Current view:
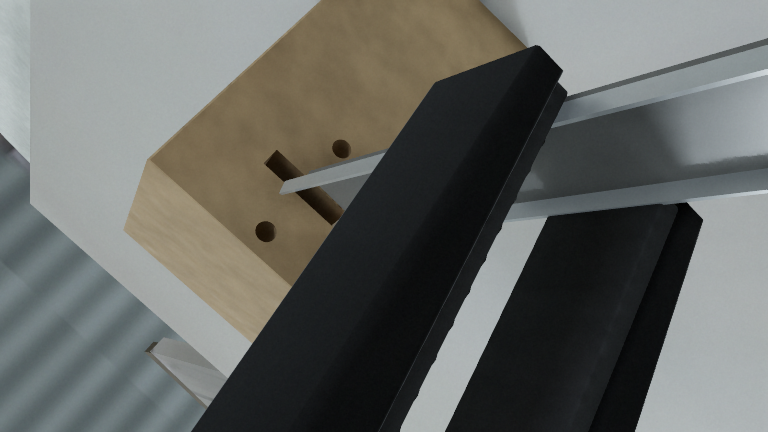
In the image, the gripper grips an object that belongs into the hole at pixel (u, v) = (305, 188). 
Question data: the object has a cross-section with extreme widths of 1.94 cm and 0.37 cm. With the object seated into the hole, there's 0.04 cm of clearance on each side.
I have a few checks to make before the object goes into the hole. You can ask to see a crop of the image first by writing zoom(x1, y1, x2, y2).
zoom(170, 110, 390, 330)
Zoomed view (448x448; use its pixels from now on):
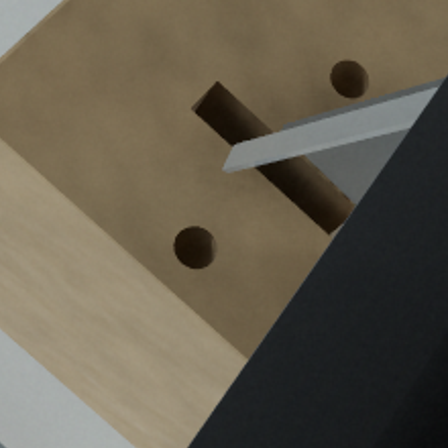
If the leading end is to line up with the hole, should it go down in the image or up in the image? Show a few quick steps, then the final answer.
Leading end at (307, 202), hole at (275, 160)
Gap along the axis ≈ 5.3 mm
Pushed straight in, it lands at (291, 216)
Its miss has a component of 54.0 px down in the image
Scale that way ≈ 9.05 px/mm
Offset = 54.0 / 9.05 = 6.0 mm
=> up
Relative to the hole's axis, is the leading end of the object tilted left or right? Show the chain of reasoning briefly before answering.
Leading end at (307, 202)
10 mm back along its center line: (356, 192)
If it were straight, that would be at (340, 171)
The difference has a component of 17.2 px right
At about 9.92 px/mm, that's 17.2 / 9.92 = 1.7 mm
Its back end leans asin(1.7 / 10) = 10° that way, so its leading end points left
=> left
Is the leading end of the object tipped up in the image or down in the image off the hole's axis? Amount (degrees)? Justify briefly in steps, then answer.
Leading end at (307, 202)
10 mm back along its center line: (356, 192)
If it were straight, that would be at (340, 171)
The difference has a component of 17.5 px down in the image
At about 9.87 px/mm, that's 17.5 / 9.87 = 1.8 mm
Its back end leans asin(1.8 / 10) = 10° that way, so its leading end points up in the image
=> up, 10°
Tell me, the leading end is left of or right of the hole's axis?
right
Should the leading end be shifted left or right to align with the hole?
left
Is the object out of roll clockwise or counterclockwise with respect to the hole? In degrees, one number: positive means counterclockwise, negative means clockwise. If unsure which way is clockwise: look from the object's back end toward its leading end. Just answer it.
17
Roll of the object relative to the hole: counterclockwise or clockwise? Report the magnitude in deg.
counterclockwise, 17°
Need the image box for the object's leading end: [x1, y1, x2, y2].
[222, 148, 386, 261]
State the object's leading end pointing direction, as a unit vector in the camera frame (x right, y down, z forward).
[-0.54, 0.08, 0.84]
